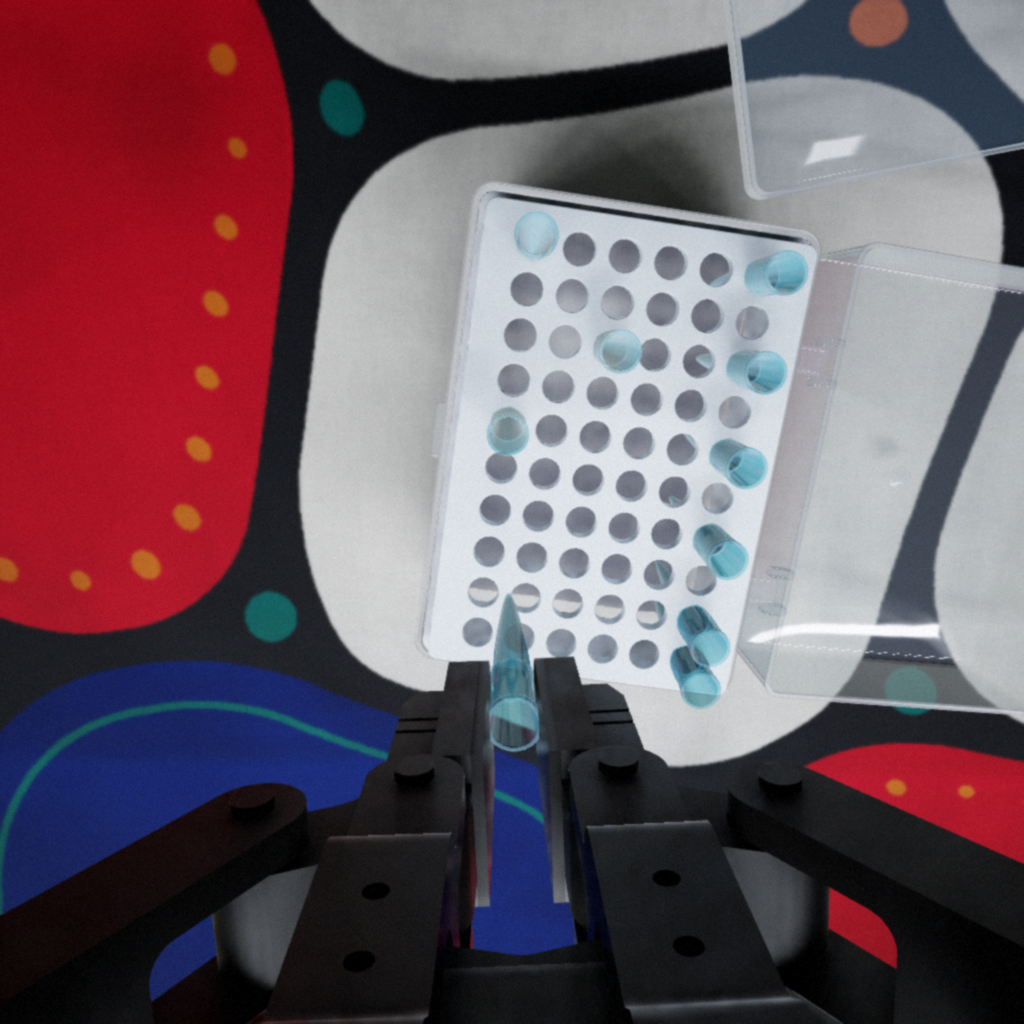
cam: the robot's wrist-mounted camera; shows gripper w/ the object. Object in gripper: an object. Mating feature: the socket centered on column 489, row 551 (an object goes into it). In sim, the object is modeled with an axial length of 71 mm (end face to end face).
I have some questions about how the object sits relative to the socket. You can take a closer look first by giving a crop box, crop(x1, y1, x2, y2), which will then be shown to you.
crop(420, 540, 600, 720)
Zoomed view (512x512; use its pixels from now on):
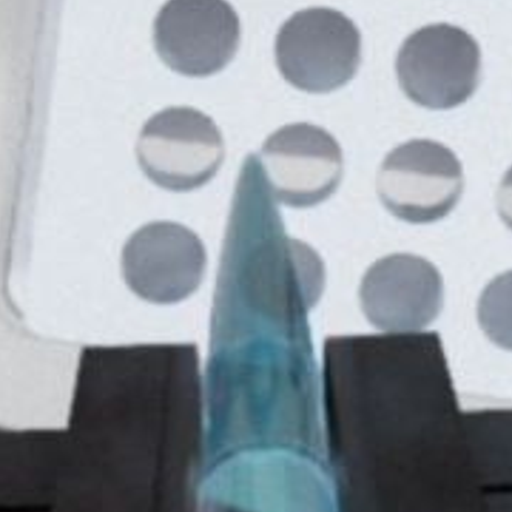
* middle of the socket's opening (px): (196, 32)
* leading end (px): (252, 160)
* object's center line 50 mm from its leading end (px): (262, 384)
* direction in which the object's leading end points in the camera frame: [-0.02, -0.19, 0.98]
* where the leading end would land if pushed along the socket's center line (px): (250, 116)
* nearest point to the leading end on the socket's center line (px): (195, 72)
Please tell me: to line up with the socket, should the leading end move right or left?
left
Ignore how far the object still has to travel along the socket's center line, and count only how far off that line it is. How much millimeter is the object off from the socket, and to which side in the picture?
4.7 mm to the right
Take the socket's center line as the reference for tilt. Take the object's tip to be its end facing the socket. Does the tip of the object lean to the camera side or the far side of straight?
It leans to the far side, by 2°.
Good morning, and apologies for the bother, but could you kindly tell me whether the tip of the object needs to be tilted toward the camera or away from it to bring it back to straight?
Toward
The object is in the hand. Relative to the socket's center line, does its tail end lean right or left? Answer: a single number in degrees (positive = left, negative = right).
0
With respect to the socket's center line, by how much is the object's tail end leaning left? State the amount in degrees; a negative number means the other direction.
0
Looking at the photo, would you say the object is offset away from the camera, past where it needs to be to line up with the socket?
Yes
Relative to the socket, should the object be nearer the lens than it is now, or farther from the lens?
Nearer
